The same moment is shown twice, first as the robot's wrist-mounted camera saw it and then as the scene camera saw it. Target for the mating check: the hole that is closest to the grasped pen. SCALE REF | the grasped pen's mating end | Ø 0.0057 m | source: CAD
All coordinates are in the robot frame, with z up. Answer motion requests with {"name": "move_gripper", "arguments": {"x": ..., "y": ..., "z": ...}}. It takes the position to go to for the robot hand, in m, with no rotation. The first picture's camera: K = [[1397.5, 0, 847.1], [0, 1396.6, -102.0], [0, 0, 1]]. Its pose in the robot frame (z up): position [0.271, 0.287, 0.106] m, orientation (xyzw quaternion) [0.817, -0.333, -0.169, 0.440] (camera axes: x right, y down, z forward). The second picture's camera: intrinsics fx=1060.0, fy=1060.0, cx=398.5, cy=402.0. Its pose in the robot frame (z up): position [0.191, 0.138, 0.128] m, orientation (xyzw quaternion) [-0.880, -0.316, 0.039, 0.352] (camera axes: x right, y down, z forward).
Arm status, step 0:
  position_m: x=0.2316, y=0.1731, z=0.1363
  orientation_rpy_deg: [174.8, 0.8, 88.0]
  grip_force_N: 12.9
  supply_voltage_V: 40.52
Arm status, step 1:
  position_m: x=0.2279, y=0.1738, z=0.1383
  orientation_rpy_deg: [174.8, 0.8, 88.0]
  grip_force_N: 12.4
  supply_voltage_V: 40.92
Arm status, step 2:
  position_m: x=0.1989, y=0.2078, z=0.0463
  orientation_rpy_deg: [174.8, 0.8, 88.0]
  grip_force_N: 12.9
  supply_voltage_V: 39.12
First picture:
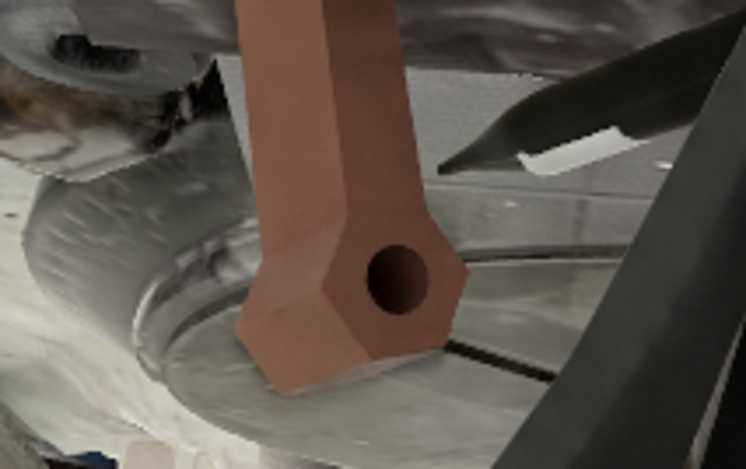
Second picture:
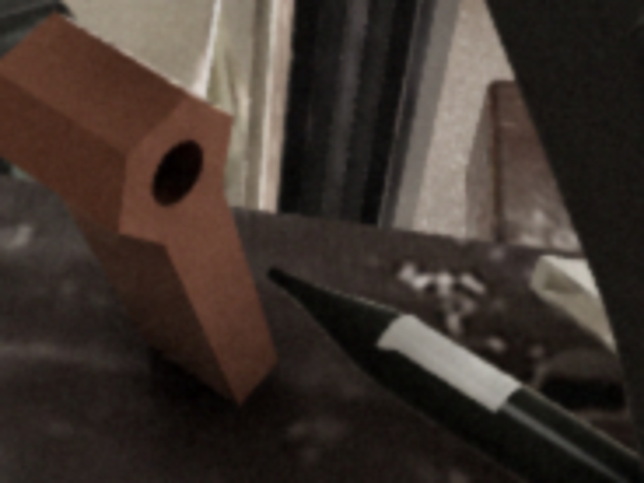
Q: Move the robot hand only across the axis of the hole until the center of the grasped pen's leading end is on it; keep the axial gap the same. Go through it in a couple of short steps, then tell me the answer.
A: Now at x=0.1989, y=0.2078, z=0.0463
Move by x=0.0000, y=-0.0030, z=0.0090
x: 0.1989 + 0.0000 = 0.1989
y: 0.2078 - 0.0030 = 0.2048
z: 0.0463 + 0.0090 = 0.0553
So: {"name": "move_gripper", "arguments": {"x": 0.1989, "y": 0.2048, "z": 0.0553}}

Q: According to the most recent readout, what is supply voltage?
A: 39.12 V
